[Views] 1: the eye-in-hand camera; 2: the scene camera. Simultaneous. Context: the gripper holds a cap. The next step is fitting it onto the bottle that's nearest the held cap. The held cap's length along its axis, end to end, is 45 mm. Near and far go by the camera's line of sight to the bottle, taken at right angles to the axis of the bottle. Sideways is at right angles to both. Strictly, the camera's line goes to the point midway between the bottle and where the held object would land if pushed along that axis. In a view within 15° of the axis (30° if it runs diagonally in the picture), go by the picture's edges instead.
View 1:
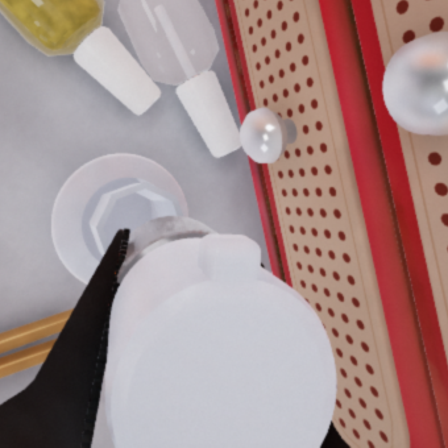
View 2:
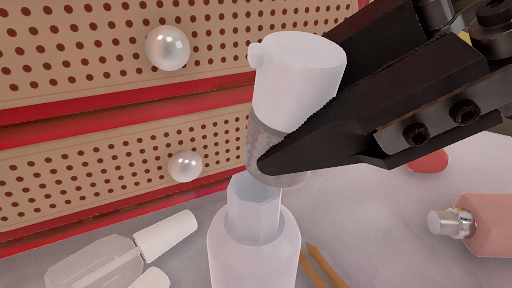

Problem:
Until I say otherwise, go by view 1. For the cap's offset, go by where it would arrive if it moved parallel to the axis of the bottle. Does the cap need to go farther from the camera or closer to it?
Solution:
Closer to the camera, by 8.7 mm.
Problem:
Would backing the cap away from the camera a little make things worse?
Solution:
Yes
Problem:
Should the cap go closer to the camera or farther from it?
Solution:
Closer
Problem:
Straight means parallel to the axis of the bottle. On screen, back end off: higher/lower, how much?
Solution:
Lower, 8°
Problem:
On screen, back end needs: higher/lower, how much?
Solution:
Higher, 8°
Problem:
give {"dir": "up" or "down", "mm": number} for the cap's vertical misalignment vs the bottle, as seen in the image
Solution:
{"dir": "down", "mm": 5.9}
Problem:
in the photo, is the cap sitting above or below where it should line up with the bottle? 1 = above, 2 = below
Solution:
2
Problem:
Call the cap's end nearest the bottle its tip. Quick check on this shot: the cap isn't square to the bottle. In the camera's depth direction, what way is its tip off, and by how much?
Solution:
Away from the camera, 6°
